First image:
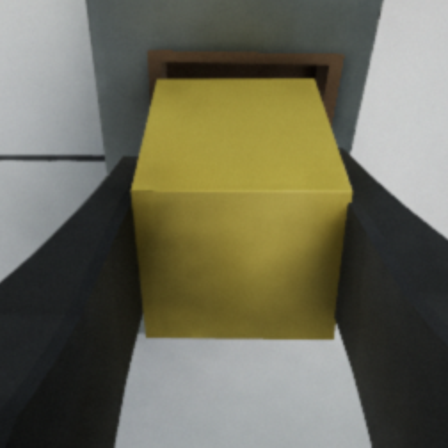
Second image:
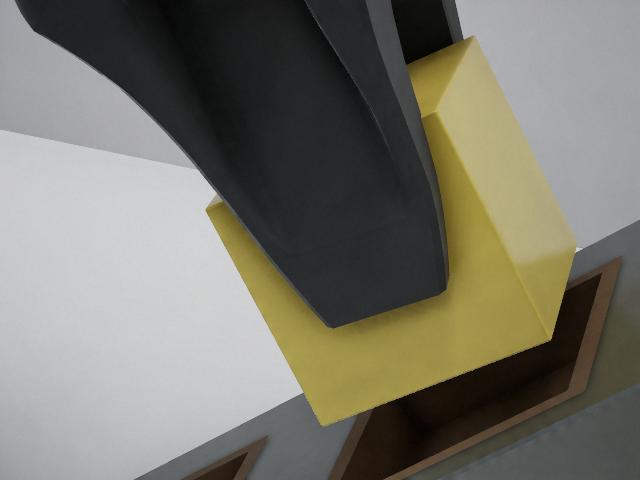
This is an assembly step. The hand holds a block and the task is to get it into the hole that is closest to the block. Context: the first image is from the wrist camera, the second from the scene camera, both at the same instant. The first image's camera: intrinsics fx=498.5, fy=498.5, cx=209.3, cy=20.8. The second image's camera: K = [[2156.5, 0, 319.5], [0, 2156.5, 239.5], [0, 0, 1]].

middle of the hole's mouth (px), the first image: (241, 127)
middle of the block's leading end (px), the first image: (234, 143)
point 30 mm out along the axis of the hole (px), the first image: (246, 215)
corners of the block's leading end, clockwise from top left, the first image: (156, 78), (314, 78), (305, 201), (164, 201)
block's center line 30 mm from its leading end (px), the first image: (238, 231)
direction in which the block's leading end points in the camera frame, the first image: [0.02, -0.40, 0.92]
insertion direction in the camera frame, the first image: [0.01, -0.50, 0.87]
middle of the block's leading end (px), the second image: (454, 333)
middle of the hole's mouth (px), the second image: (469, 385)
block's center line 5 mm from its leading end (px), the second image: (440, 307)
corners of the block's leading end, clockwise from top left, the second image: (369, 326), (578, 243), (552, 340), (321, 428)
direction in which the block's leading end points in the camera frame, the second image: [0.45, 0.86, 0.24]
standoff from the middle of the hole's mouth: 9 mm
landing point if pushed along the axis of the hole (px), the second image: (482, 374)
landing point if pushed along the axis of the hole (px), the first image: (234, 122)

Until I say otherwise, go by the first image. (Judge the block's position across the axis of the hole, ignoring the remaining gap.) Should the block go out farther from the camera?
Yes

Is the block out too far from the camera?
No

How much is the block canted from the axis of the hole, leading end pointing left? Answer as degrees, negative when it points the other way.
0.0

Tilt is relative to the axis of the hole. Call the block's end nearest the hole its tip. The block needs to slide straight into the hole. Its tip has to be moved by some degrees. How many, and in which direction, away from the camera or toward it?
6.4 degrees, toward the camera.

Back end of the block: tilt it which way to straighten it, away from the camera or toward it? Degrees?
Away from the camera, 6.4°

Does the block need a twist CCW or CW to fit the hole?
It needs a 2.0° twist CW.

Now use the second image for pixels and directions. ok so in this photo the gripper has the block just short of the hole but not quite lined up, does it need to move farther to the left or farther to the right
farther to the left

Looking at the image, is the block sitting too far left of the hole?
No
